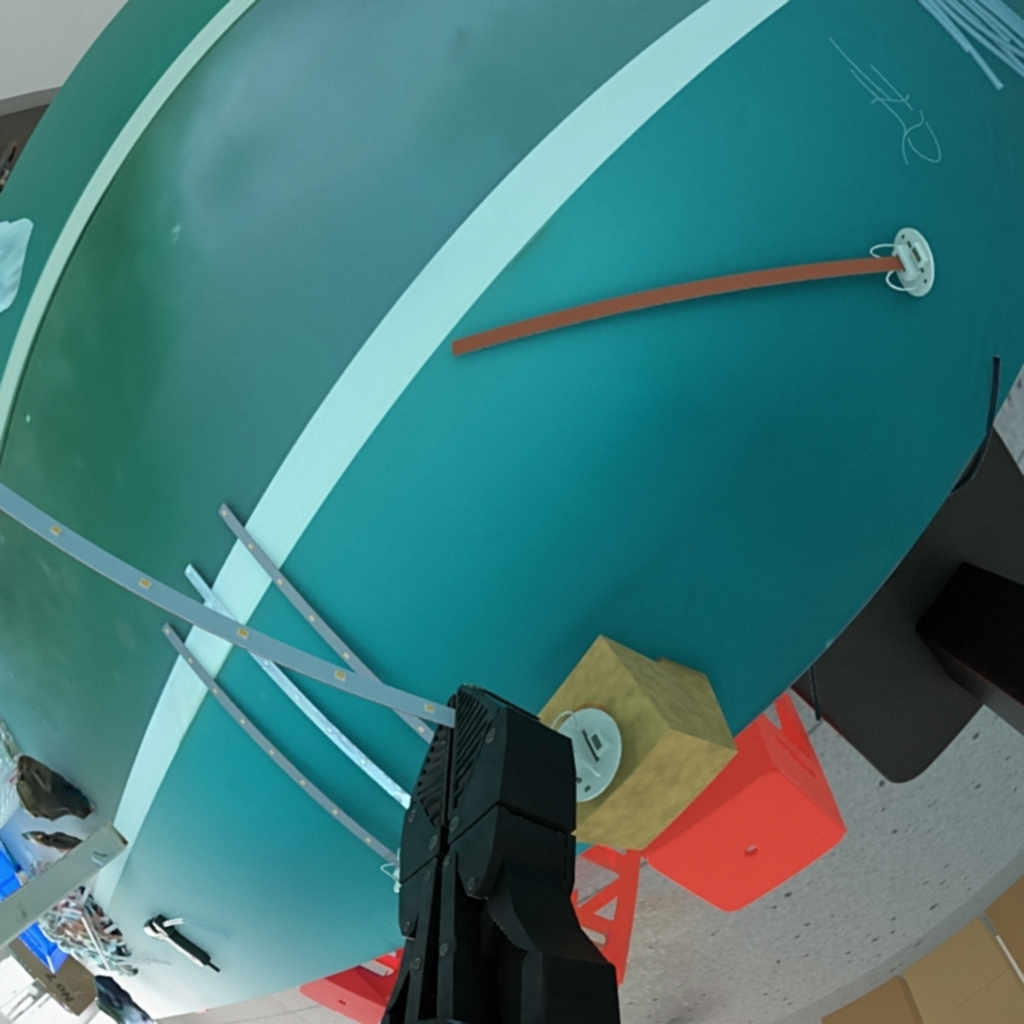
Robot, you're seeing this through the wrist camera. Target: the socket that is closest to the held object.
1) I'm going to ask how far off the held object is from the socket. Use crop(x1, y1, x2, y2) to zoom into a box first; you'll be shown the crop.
crop(220, 450, 760, 990)
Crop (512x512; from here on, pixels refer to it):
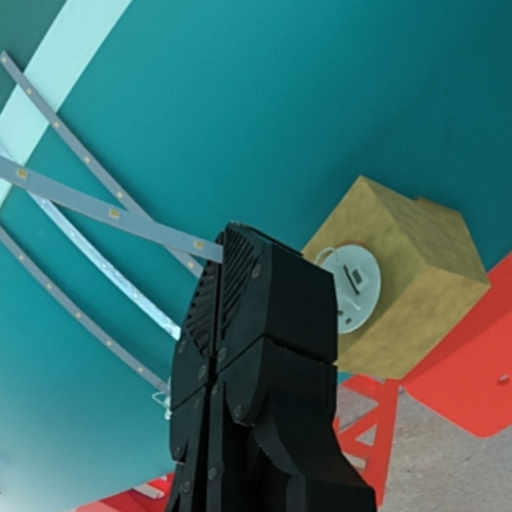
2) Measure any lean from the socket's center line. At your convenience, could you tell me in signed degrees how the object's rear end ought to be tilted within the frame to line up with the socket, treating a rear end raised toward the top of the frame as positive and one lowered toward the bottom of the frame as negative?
+2°
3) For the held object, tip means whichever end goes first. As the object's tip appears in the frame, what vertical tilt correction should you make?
Tip tilted down
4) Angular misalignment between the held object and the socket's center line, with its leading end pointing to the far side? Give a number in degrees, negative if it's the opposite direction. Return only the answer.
5
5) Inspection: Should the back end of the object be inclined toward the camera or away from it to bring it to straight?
The back end should be inclined 5° away from the camera.
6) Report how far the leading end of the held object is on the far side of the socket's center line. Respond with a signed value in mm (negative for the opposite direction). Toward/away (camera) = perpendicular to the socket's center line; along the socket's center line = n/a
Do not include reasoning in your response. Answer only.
-19
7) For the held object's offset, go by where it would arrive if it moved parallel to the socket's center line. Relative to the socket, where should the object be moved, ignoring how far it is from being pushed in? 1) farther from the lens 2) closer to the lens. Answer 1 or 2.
1
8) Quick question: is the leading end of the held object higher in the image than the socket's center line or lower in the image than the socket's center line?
lower
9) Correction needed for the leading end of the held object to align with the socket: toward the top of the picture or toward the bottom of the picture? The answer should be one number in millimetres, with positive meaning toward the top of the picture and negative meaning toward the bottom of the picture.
4
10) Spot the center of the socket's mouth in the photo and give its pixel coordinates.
[342, 279]
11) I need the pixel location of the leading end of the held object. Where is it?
[346, 289]
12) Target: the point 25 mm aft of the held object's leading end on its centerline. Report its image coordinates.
[305, 279]
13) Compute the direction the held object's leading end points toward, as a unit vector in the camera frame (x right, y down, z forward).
[0.77, 0.46, 0.43]
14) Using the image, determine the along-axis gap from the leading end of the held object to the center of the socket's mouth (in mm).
11 mm
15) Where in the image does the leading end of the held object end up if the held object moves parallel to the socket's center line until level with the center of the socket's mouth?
[363, 294]
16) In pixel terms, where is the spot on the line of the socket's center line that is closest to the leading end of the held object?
[324, 273]
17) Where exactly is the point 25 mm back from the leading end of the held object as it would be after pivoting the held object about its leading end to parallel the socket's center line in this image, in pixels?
[303, 275]
